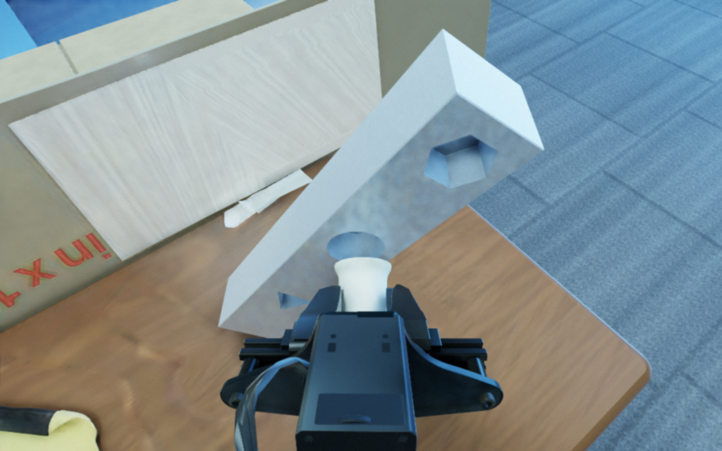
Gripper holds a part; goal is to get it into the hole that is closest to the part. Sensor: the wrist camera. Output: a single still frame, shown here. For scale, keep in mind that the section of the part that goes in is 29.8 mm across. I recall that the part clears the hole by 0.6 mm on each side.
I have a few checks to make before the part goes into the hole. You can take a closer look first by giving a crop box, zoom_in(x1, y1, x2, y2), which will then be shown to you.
zoom_in(320, 240, 430, 350)
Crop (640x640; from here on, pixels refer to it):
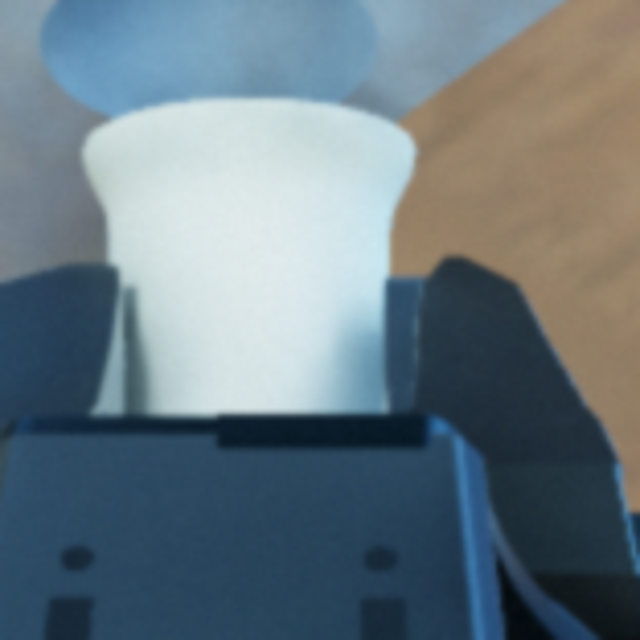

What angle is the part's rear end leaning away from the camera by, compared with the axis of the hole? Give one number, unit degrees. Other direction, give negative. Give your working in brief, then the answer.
If it were straight, the part would be seen about 59° from end-on
It's seen about 72° from end-on
Its rear end leans 72 - 59 = 13° away from the camera, so its leading end points towards the camera
Final answer: 13

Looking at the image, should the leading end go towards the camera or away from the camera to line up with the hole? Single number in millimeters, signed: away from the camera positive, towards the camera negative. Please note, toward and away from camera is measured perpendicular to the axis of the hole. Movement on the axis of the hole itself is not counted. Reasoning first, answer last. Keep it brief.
Leading end at (249, 150), hole at (209, 47)
Gap along the axis ≈ 9.8 mm
Pushed straight in, it lands at (248, 58)
Its miss has a component of 11.1 px away from the camera
Scale that way ≈ 5.89 px/mm
Offset = 11.1 / 5.89 = 1.9 mm
Final answer: -1.9

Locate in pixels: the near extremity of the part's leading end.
(250, 96)

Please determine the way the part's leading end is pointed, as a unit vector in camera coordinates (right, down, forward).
[0.00, -0.92, 0.39]

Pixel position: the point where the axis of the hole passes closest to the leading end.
(208, 139)

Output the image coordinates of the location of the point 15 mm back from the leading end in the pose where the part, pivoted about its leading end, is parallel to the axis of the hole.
(249, 299)
